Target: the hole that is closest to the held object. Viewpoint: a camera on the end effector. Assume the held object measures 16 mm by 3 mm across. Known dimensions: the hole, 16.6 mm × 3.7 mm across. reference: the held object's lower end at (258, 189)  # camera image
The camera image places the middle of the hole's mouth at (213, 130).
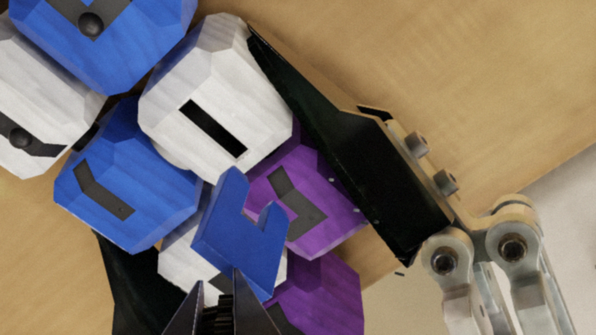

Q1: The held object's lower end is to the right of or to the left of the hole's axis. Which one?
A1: Right
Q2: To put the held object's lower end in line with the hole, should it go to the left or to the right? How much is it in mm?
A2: 10.8 mm left
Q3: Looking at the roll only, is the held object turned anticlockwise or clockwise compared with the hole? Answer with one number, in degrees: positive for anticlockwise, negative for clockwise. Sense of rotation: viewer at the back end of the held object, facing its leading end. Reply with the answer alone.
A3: 1
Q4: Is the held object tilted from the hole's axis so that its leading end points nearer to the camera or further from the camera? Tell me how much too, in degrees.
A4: 3 degrees nearer
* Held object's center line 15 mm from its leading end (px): (241, 242)
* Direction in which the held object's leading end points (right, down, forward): [0.14, -0.57, 0.81]
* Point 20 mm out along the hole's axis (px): (200, 185)
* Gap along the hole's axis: 17.7 mm
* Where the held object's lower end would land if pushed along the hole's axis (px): (263, 141)
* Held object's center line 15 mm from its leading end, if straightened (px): (253, 241)
